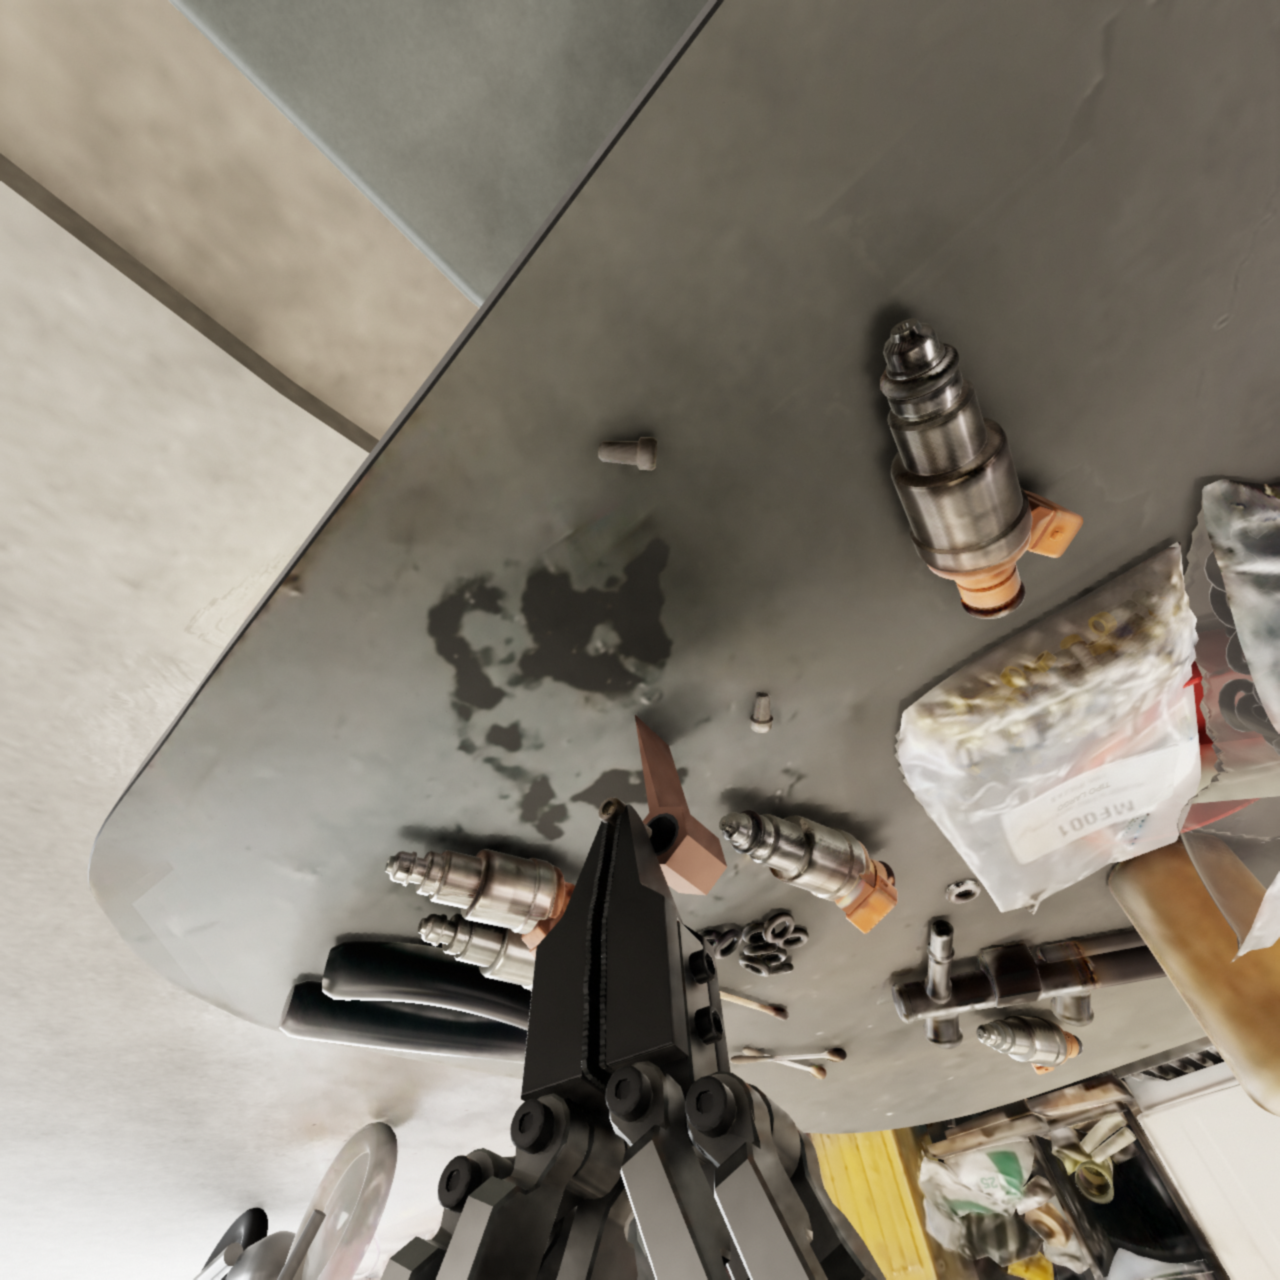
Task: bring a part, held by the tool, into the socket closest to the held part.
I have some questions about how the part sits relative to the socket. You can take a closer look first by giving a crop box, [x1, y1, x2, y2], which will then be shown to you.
[570, 770, 690, 890]
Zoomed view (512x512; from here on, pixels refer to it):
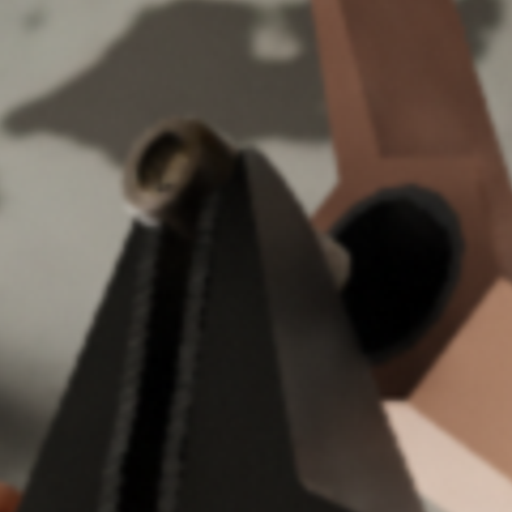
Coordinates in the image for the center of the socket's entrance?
(380, 274)
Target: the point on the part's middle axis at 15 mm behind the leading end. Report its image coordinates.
(161, 162)
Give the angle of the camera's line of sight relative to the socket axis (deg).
44 deg
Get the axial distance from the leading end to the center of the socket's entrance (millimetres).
2.5 mm
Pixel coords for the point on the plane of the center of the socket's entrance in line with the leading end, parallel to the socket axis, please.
(355, 297)
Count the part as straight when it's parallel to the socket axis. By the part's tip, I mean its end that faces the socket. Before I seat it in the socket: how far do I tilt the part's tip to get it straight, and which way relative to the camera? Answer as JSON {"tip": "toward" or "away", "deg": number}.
{"tip": "away", "deg": 2}
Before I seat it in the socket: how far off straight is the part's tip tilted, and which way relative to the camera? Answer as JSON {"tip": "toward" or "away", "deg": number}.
{"tip": "toward", "deg": 2}
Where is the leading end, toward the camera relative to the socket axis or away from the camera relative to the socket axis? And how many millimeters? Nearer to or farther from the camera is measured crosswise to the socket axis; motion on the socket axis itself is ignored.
away, 0.6 mm
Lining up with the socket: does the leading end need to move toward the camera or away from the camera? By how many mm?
toward, 0.6 mm
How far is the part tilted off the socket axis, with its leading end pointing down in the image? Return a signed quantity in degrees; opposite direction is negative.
-2
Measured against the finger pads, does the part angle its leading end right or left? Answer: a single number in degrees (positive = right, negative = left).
8
